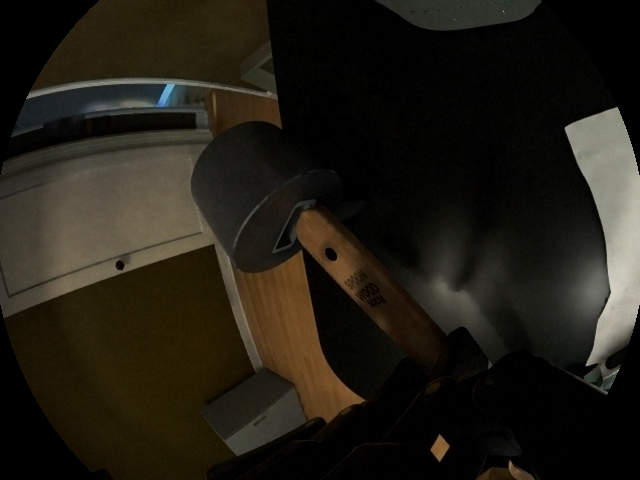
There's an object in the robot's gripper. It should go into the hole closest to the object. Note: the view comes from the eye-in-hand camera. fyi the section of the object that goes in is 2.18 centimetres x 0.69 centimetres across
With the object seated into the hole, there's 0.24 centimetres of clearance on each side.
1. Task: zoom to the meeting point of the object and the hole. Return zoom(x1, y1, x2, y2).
zoom(230, 140, 470, 380)
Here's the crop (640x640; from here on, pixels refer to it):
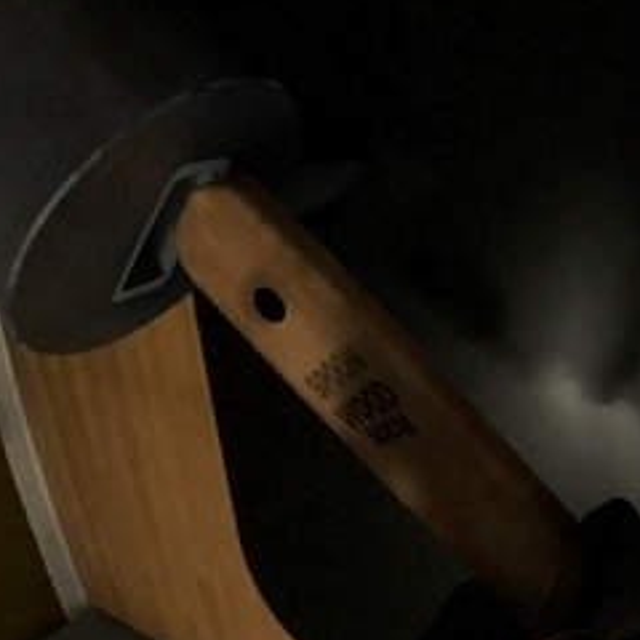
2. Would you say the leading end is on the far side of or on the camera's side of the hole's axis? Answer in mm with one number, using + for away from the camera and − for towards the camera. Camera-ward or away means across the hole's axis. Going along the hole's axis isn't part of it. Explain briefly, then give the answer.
Leading end at [193, 201], hole at [168, 233]
Gap along the axis ≈ 0.7 mm
Pushed straight in, it lands at [190, 198]
Its miss has a component of 10.5 px towards the camera
Scale that way ≈ 2.59 px/mm
Offset = 10.5 / 2.59 = 4.1 mm
Final answer: -4.1
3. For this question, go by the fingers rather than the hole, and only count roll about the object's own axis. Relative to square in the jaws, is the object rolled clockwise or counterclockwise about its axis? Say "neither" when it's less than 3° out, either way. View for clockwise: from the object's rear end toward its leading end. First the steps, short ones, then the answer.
Across its leading end, its midline runs from [179, 208] to [206, 194]
Square in the fingers, that would run from [181, 205] to [205, 197]
So it's rolled about 13° counterclockwise
Final answer: Counterclockwise
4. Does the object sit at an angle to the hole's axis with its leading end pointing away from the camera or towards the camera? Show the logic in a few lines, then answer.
If it were straight, the object would be seen about 64° from end-on
It's seen about 70° from end-on
Its rear end leans 70 - 64 = 6° away from the camera, so its leading end points towards the camera
Final answer: Towards
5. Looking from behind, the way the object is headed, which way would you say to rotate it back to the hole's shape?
Clockwise.
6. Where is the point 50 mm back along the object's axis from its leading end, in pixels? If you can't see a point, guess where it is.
[409, 433]
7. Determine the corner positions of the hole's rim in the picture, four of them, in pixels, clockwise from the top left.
[175, 177], [224, 168], [163, 277], [117, 294]
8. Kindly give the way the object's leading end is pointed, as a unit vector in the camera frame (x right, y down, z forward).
[-0.66, -0.72, 0.21]
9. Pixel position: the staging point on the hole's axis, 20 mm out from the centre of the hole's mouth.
[247, 318]
